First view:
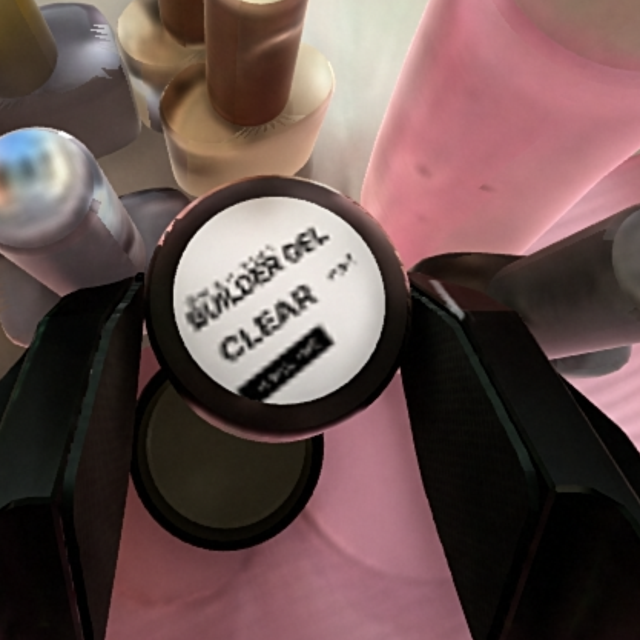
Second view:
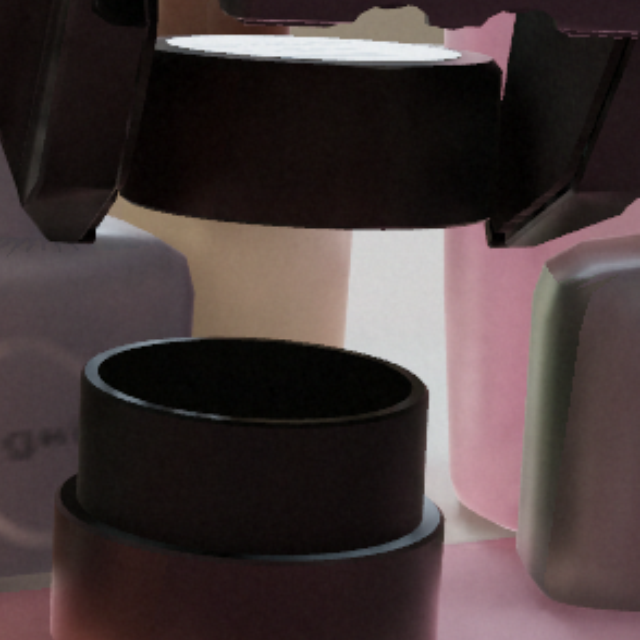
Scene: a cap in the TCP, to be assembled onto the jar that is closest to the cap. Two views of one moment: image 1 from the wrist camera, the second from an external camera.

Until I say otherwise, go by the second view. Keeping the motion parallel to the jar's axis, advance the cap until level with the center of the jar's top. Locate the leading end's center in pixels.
(299, 327)
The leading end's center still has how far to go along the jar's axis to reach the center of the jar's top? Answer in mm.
12 mm
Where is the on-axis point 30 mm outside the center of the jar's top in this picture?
(273, 61)
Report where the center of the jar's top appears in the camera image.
(254, 377)
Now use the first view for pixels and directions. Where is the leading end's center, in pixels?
(272, 319)
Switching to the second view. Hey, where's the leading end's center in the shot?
(306, 206)
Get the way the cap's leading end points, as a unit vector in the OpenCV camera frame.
[-0.04, 0.99, 0.15]
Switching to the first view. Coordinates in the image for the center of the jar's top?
(225, 445)
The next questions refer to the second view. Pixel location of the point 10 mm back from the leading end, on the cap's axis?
(312, 105)
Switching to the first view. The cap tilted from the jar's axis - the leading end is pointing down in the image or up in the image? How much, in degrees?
5.2° down
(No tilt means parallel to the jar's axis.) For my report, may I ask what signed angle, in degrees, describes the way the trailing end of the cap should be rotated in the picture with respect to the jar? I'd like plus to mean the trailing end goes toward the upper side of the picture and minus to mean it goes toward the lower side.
-5.2°
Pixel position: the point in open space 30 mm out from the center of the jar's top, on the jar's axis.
(226, 461)
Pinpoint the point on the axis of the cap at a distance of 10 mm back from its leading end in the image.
(277, 305)
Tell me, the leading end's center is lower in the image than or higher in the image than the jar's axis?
Higher
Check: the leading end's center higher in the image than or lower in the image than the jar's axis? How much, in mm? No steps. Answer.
20 mm higher
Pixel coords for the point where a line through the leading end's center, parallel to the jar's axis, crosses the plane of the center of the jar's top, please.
(267, 328)
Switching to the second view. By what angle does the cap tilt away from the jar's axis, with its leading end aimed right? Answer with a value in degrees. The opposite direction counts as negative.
0.4
